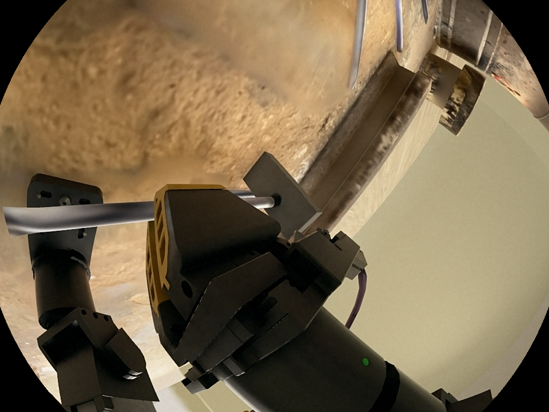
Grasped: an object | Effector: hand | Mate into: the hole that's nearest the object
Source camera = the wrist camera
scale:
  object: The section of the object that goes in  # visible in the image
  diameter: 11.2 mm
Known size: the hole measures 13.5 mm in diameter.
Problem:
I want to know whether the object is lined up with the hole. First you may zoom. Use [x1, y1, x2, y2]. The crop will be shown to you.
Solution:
[240, 160, 340, 260]
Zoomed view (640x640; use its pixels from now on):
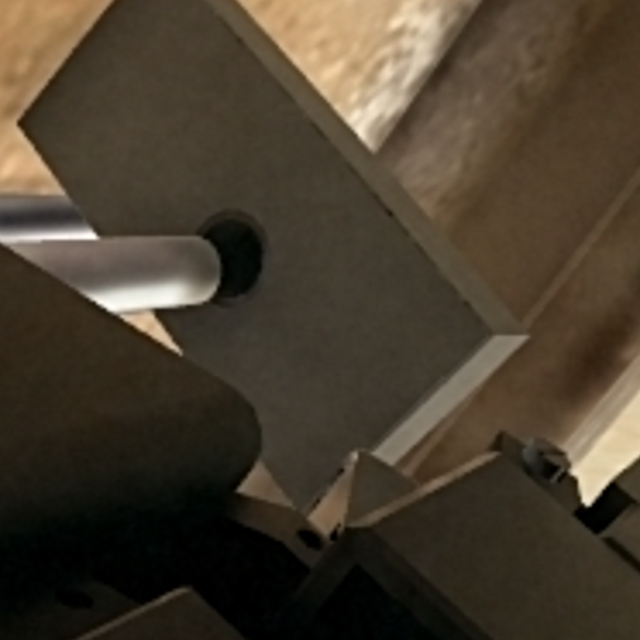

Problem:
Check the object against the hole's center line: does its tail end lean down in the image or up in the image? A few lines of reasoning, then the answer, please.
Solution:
Leading end at (192,269)
20 mm back along its center line: (120,274)
If it were straight, that would be at (116,263)
The difference has a component of 10.9 px down in the image
At about 6.57 px/mm, that's 10.9 / 6.57 = 1.7 mm
Its tail end leans asin(1.7 / 20) = 5° that way, so its leading end points up in the image
Answer: down

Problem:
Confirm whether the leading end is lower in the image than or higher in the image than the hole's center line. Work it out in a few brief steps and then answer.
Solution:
Leading end at (192,269), hole at (229,258)
Gap along the axis ≈ 10.4 mm
Pushed straight in, it lands at (226,272)
Its miss has a component of 14.2 px down in the image
Scale that way ≈ 5.83 px/mm
Offset = 14.2 / 5.83 = 2.4 mm
Answer: lower
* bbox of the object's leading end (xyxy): [163, 235, 221, 303]
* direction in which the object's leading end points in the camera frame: [0.52, -0.05, 0.85]
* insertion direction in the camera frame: [0.55, 0.03, 0.83]
